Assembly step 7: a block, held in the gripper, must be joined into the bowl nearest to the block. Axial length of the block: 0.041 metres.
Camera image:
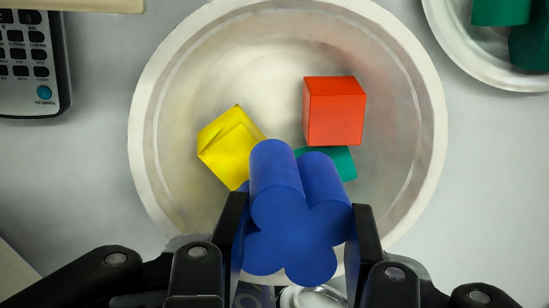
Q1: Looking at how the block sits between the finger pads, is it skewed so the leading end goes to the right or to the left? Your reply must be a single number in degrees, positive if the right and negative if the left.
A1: -8

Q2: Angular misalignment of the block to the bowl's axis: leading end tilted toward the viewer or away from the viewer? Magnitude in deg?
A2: Toward, 2 degrees

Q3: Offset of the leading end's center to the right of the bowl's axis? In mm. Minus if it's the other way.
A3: -5.7

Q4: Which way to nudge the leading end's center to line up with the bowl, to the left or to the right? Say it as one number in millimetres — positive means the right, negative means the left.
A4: 5.7

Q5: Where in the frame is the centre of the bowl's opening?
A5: x=290, y=152

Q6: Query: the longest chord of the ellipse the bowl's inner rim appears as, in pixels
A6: 292 px

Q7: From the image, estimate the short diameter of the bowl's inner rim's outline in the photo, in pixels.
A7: 272 px

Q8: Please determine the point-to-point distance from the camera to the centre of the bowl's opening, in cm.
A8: 22.2 cm

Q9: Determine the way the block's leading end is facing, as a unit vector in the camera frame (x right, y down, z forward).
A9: [-0.07, -0.42, 0.91]

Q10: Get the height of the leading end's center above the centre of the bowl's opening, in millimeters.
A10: 34.2 mm

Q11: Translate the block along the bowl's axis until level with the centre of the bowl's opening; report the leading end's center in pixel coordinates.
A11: x=279, y=155

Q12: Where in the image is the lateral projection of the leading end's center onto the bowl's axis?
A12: x=298, y=181

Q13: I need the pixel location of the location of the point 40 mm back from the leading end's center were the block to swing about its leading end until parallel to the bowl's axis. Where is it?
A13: x=295, y=233
